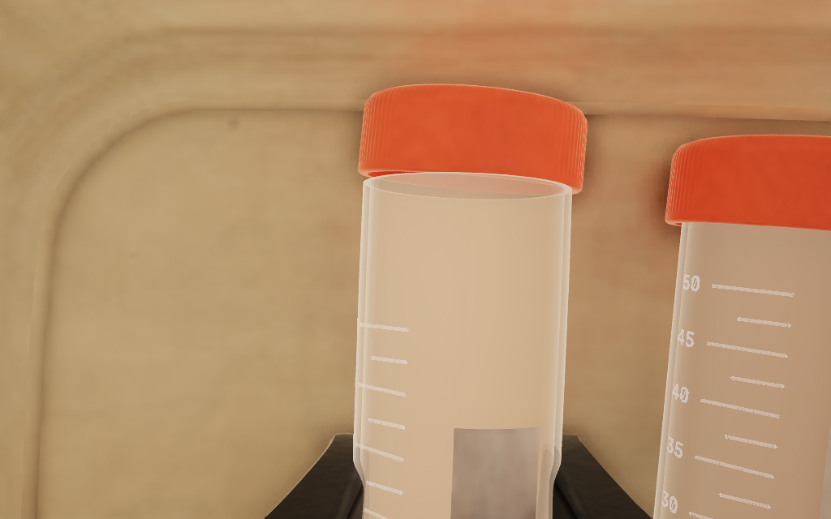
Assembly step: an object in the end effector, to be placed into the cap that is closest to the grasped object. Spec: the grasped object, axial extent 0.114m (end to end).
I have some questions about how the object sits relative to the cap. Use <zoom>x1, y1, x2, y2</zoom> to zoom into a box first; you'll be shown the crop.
<zoom>140, 49, 610, 519</zoom>
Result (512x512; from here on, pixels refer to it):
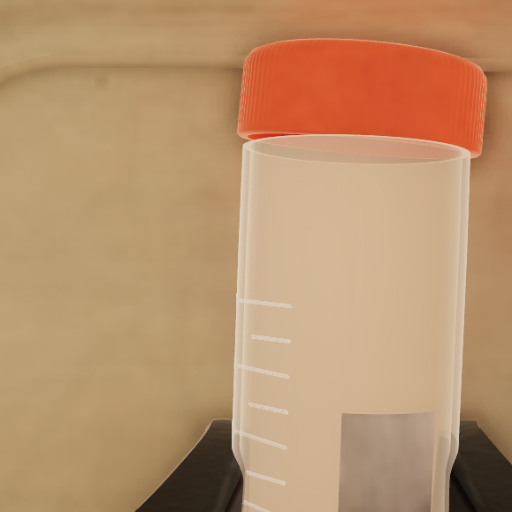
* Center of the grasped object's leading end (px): (355, 151)
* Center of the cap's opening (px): (357, 146)
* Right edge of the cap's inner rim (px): (470, 156)
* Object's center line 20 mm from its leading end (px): (349, 302)
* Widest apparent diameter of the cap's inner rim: 225 px
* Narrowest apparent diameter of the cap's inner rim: 16 px
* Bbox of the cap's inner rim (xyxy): [247, 133, 470, 158]
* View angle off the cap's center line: 86°
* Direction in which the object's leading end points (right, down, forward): [0.04, -1.00, 0.03]
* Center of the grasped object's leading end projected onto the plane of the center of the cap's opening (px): (356, 141)
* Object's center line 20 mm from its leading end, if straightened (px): (341, 301)
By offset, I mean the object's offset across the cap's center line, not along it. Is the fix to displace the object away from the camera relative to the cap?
Yes
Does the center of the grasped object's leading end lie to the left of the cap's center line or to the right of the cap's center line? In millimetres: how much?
0 mm
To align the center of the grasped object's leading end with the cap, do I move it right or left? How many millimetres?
0 mm
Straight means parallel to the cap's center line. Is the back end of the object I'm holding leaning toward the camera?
Yes.
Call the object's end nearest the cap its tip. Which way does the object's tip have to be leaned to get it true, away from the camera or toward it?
Toward
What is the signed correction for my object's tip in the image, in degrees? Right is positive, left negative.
3°
